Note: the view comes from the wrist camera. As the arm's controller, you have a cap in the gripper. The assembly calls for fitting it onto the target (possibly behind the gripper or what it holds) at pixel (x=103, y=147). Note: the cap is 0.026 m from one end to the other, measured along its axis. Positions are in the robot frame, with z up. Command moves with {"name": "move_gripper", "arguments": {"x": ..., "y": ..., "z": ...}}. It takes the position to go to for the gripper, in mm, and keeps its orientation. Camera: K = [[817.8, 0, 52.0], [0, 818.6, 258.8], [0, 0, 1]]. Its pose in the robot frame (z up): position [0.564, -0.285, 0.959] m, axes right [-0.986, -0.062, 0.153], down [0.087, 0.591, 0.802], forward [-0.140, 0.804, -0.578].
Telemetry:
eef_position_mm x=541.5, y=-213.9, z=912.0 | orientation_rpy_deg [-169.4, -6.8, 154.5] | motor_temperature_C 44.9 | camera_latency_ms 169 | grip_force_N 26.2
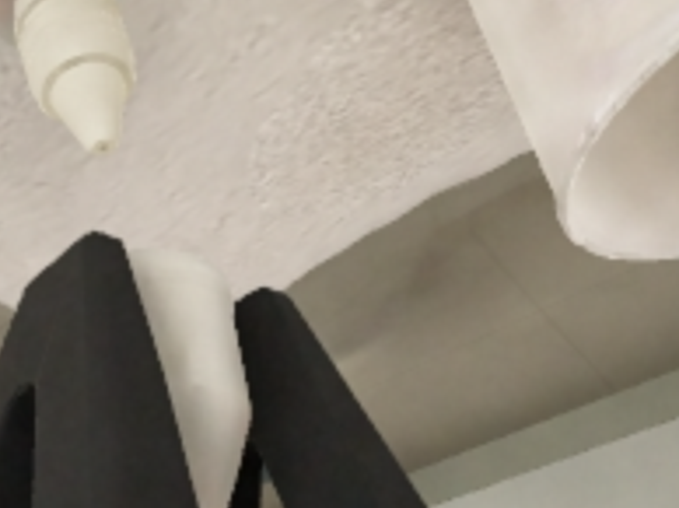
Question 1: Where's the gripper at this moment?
x=541.5, y=-213.9, z=912.0
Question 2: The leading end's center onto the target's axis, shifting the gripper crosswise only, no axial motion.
{"name": "move_gripper", "arguments": {"x": 542.7, "y": -219.1, "z": 912.0}}
